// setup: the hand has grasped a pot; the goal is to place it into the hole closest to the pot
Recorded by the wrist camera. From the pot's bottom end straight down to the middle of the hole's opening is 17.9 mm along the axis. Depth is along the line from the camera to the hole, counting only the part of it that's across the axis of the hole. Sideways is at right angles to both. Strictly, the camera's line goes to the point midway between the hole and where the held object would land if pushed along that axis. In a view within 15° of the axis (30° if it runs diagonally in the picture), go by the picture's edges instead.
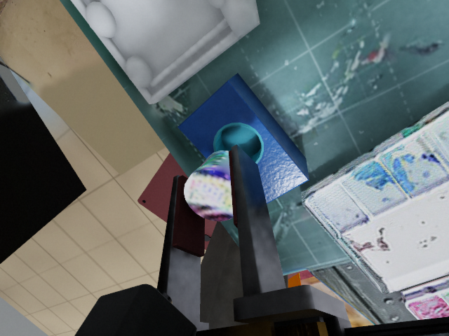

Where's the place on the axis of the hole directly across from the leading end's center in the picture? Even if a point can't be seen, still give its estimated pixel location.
(233,158)
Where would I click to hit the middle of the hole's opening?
(238,147)
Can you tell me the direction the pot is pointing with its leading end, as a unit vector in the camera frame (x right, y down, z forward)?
[0.23, -0.47, 0.85]
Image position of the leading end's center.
(225,170)
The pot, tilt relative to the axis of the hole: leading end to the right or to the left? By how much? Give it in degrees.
1° right
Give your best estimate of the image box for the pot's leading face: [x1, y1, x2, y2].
[204, 150, 247, 188]
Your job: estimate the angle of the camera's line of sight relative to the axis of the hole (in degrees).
25
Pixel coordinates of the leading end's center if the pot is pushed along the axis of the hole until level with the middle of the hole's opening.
(231,158)
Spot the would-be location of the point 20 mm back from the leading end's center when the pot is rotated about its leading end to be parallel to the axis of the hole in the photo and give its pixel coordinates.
(218,186)
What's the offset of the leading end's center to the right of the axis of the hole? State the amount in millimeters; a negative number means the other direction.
-1.1
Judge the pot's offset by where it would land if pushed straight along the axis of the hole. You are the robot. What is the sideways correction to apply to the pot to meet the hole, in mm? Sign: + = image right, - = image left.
+1.1 mm
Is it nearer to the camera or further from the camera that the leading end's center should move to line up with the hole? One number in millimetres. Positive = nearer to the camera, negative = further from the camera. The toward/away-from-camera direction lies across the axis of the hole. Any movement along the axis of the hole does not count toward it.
9.9
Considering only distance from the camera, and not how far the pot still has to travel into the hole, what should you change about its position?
Move it closer to the camera
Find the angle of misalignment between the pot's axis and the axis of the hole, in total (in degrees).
1
